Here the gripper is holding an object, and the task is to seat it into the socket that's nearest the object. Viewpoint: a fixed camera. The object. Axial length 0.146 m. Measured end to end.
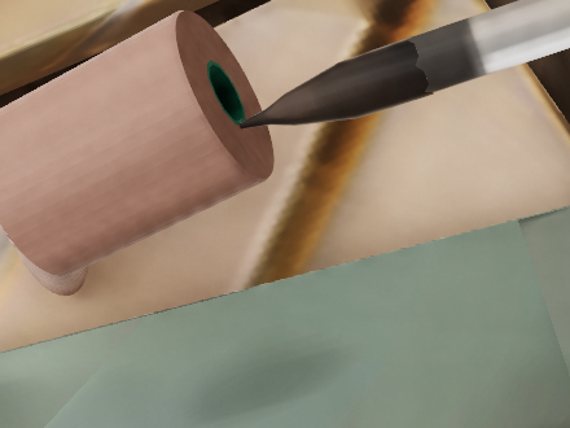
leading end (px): [240, 126]
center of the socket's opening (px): [226, 93]
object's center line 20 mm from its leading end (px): [385, 77]
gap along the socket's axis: 2 mm
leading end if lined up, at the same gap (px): [239, 86]
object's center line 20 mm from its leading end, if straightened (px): [375, 58]
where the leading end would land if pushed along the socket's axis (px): [226, 133]
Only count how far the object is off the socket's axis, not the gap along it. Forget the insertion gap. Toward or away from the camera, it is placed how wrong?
Too much toward the camera
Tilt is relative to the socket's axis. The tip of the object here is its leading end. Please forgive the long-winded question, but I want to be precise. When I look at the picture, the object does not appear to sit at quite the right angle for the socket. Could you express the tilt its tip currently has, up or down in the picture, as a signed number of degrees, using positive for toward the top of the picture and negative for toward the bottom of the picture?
+8.0°
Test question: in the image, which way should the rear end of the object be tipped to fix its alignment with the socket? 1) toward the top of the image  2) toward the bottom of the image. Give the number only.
1
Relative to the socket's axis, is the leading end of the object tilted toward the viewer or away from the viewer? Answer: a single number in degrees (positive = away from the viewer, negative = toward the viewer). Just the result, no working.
-4.3
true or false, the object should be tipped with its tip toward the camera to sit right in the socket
false
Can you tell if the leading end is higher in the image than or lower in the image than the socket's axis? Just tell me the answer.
lower
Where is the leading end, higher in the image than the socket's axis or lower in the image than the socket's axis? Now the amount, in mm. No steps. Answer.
lower, 5 mm
